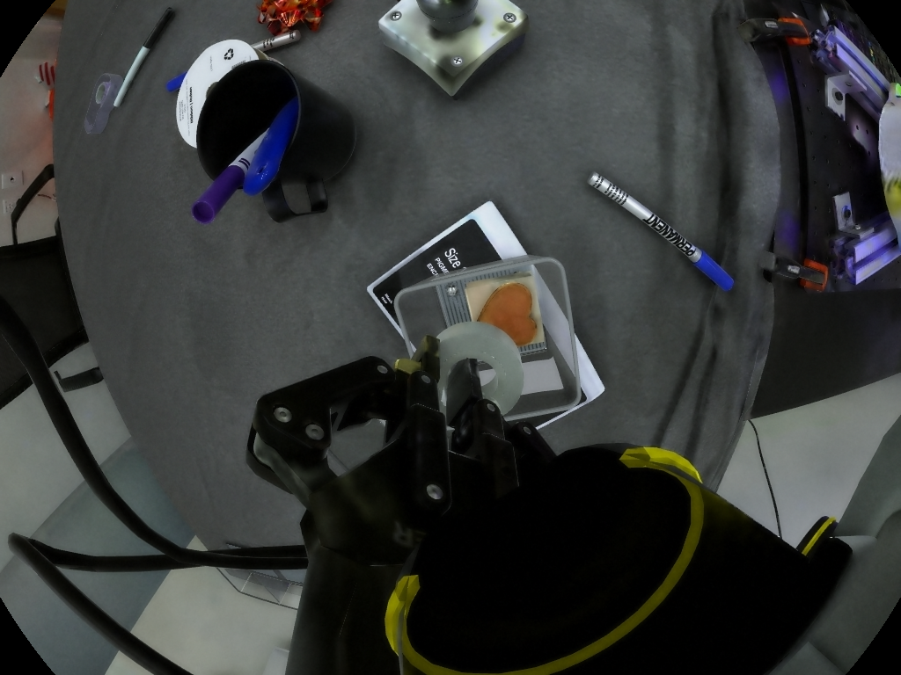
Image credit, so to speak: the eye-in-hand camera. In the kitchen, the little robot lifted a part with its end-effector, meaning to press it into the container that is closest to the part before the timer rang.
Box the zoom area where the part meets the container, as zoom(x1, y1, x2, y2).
zoom(300, 190, 630, 520)
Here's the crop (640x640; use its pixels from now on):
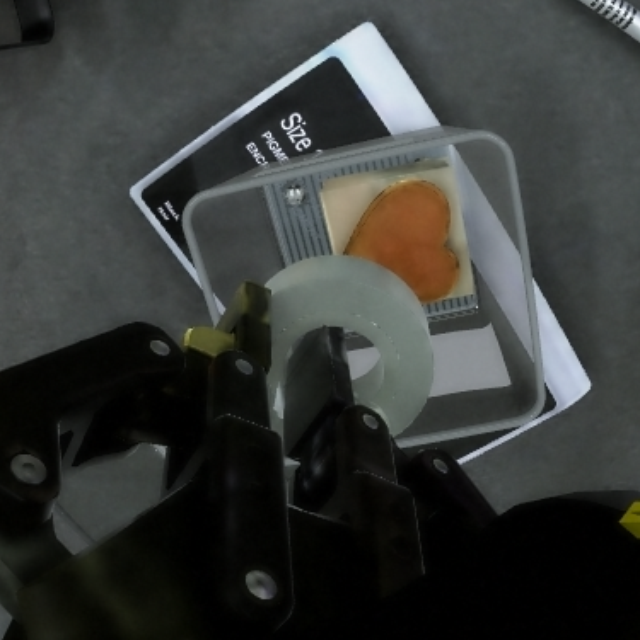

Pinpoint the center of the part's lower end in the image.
(336, 341)

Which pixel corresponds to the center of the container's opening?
(374, 317)

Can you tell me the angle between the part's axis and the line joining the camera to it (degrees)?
26

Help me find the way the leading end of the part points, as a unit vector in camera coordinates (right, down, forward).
[0.10, -0.37, 0.92]

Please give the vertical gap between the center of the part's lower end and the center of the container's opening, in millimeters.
12

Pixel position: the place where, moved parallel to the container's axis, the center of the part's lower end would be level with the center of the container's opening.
(338, 324)

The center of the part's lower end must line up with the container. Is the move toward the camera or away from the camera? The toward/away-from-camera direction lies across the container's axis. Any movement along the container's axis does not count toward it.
Toward

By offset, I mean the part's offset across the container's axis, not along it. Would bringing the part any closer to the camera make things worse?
No
